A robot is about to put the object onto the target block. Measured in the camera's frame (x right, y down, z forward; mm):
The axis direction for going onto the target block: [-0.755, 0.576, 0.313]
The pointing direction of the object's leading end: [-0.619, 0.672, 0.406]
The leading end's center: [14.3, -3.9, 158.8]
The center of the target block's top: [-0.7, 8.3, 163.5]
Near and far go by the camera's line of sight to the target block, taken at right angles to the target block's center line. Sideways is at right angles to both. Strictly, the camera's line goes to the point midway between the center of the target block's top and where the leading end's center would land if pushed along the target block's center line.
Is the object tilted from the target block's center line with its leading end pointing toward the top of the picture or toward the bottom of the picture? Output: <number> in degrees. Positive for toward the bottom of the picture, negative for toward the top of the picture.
9
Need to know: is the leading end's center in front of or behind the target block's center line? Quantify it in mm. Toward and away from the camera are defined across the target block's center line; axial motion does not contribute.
Behind, 1.5 mm
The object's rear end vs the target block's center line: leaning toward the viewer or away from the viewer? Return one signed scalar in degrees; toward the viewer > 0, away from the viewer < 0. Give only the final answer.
6
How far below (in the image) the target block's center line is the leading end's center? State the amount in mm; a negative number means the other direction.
-0.7
